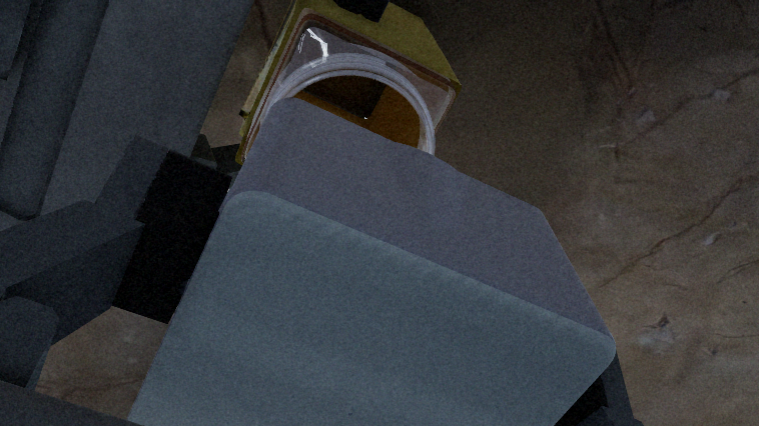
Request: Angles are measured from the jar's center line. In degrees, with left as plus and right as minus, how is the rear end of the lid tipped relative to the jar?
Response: +3°
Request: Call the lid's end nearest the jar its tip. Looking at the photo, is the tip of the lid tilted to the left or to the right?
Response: To the right.
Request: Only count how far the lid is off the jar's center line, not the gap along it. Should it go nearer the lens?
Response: No
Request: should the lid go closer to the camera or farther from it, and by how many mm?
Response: farther from the camera, 7.4 mm
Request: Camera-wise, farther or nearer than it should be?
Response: Nearer
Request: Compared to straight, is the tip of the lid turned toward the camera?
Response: Yes
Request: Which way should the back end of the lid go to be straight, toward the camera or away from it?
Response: Toward the camera, by 5°.
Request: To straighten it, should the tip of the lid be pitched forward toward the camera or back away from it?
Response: The tip should be pitched back away from the camera.
